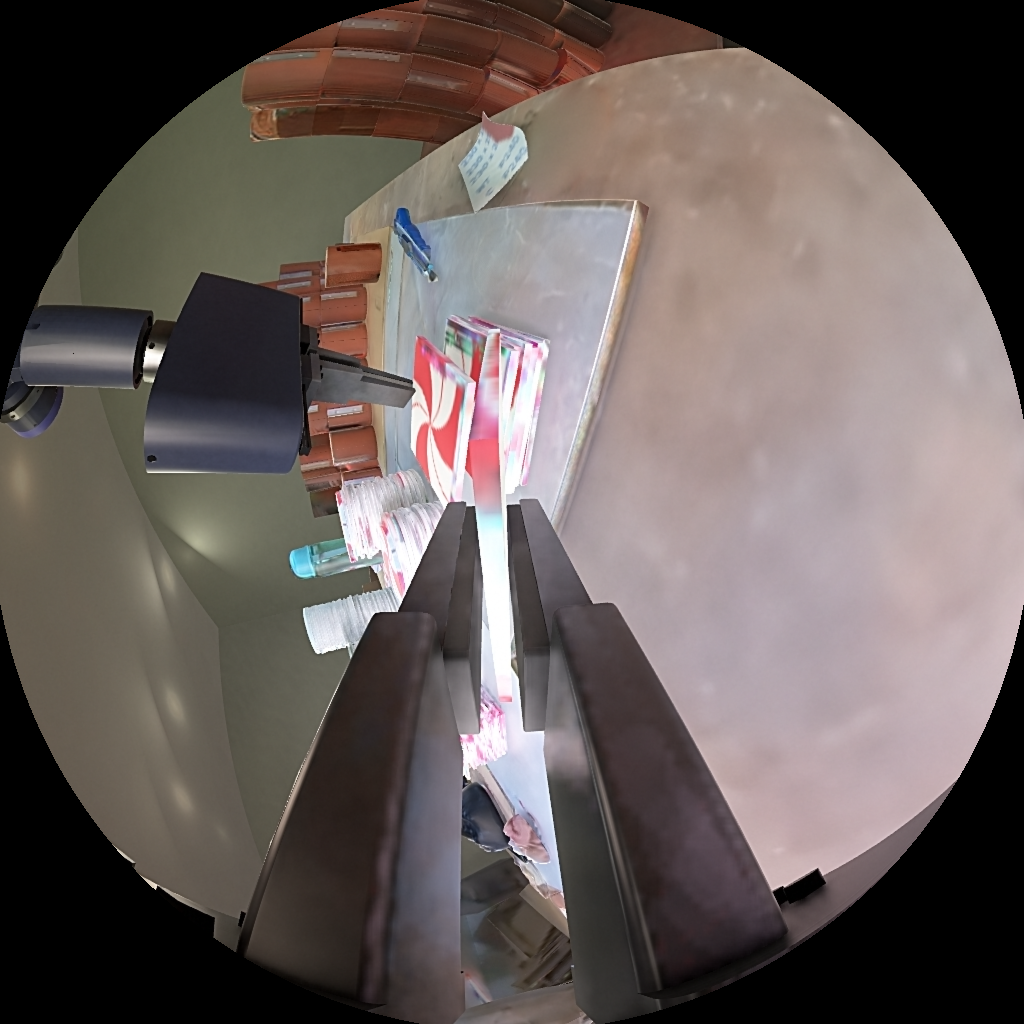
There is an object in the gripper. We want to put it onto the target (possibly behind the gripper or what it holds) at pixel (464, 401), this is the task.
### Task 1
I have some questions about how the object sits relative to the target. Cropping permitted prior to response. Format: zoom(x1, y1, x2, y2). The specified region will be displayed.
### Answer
zoom(350, 230, 690, 570)
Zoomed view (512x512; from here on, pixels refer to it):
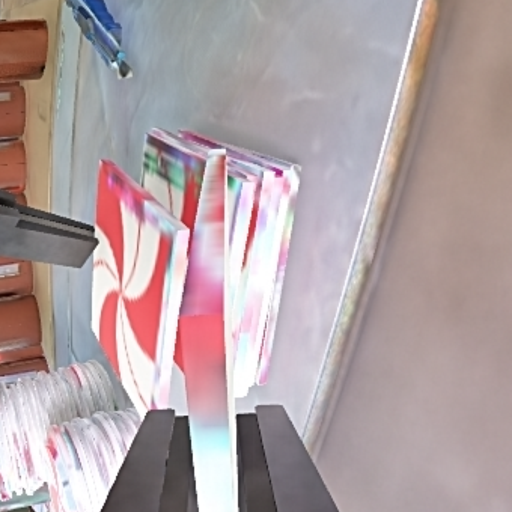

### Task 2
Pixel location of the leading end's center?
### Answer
(132, 289)

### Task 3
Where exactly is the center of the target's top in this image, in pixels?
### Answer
(173, 257)

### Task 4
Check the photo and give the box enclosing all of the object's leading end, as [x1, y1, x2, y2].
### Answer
[98, 158, 190, 439]

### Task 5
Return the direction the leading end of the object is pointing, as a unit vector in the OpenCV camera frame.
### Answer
[0.86, -0.20, 0.47]

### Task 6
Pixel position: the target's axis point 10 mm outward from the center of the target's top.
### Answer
(152, 259)

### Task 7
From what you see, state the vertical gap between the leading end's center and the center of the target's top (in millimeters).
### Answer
18 mm

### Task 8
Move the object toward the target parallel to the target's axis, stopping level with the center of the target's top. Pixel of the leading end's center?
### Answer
(168, 285)

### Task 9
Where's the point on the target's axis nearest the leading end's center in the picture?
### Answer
(135, 261)

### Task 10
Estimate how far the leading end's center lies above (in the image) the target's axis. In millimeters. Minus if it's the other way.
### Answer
-13

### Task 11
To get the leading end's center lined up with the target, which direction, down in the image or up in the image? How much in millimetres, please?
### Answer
Up, 13 mm

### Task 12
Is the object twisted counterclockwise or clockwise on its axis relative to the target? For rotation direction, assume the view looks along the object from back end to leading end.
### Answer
Clockwise

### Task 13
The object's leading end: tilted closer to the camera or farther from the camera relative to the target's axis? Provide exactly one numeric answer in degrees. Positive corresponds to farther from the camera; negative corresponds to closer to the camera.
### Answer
-0.2

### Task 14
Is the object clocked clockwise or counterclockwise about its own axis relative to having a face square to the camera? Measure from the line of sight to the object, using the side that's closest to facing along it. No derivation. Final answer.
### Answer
Clockwise

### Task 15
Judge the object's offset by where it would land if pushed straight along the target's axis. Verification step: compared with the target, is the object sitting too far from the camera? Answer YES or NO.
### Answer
YES

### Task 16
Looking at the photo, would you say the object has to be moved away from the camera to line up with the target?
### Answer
No
